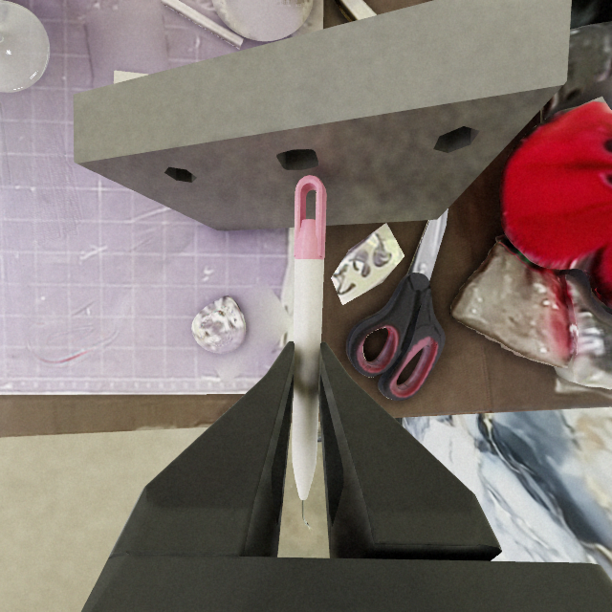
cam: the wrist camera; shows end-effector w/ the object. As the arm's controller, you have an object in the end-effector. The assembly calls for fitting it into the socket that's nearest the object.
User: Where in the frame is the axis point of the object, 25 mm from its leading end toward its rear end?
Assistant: x=309, y=240
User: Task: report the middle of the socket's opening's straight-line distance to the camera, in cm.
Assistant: 10.4 cm
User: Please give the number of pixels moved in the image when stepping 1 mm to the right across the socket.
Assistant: 2.6
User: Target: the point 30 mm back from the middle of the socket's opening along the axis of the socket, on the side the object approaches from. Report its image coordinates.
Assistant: x=296, y=239
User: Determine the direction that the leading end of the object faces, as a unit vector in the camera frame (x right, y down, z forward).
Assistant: [0.02, -0.98, -0.17]
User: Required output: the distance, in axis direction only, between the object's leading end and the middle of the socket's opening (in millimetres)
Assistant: 3
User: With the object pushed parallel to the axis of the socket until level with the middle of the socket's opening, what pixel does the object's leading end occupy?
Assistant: x=311, y=169
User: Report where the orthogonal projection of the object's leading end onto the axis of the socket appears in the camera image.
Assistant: x=298, y=169
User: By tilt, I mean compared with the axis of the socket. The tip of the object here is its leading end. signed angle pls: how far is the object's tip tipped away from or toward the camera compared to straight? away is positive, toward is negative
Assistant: -8°
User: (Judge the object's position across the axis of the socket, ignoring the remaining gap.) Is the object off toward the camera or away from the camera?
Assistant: away from the camera
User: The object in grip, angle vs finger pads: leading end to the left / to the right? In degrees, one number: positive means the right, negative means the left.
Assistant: 0
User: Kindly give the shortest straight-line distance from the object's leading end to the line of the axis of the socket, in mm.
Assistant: 8
